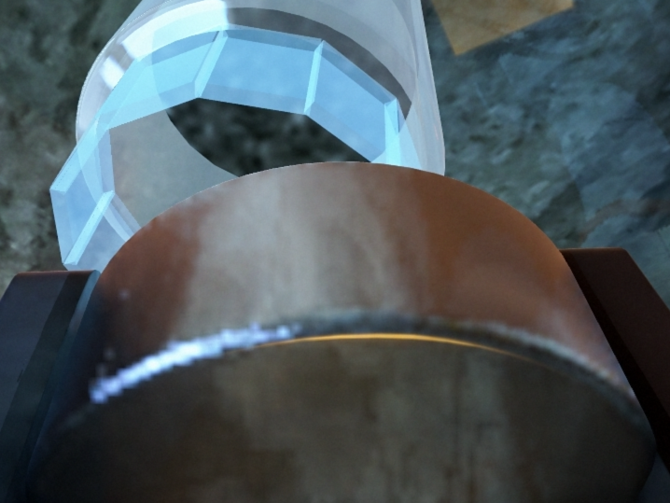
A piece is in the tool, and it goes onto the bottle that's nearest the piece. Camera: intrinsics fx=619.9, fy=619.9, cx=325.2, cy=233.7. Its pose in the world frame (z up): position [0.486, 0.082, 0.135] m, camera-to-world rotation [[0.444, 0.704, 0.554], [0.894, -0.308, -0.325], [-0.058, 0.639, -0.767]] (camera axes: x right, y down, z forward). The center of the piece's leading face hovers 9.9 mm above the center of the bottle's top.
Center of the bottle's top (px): (240, 255)
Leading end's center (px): (334, 362)
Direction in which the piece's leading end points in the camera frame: [-0.04, -0.63, 0.78]
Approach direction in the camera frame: [0.06, -0.64, 0.77]
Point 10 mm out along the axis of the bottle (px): (221, 333)
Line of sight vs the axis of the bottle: 43 degrees
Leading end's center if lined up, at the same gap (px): (221, 331)
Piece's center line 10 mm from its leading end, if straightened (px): (328, 466)
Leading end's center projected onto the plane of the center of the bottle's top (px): (339, 284)
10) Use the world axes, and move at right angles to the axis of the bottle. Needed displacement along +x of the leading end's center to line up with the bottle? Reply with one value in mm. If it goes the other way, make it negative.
-7.4
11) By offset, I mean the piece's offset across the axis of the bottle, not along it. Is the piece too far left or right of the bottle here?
right
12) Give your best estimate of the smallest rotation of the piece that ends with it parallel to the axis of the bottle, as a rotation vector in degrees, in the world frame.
[5, -2, 0]
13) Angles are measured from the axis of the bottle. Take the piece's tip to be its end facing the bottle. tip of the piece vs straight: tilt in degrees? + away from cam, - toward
+2°
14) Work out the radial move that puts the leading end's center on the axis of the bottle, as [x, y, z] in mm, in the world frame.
[-7.4, -7.3, 0.0]
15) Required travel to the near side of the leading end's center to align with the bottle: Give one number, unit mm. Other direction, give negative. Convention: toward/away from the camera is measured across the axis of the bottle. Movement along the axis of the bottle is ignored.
2.0
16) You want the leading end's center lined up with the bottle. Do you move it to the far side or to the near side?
Near side
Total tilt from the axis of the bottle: 6 degrees
